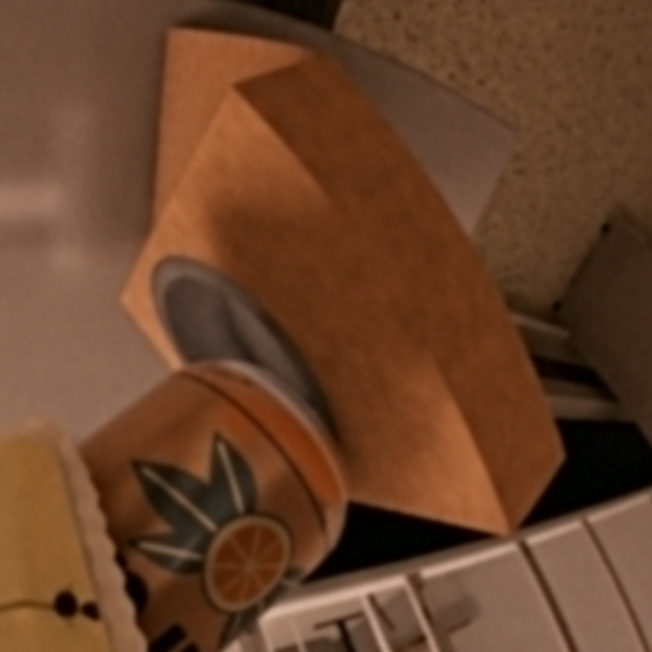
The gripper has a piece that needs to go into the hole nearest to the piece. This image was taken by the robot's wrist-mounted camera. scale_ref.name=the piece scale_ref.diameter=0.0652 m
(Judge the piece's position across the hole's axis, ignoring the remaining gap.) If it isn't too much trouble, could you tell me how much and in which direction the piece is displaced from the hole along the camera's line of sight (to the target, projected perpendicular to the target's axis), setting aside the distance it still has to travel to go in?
5 mm toward the camera
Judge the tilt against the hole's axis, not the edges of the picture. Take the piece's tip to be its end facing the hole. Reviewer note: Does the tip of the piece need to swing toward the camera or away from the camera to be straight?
The tip needs to swing 5° toward the camera.
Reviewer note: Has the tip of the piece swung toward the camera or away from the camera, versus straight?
The tip has swung 5° away from the camera.
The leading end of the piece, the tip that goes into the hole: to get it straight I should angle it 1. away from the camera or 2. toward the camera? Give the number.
2
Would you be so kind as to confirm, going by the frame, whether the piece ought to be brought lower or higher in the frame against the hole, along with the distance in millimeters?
Higher, 22 mm
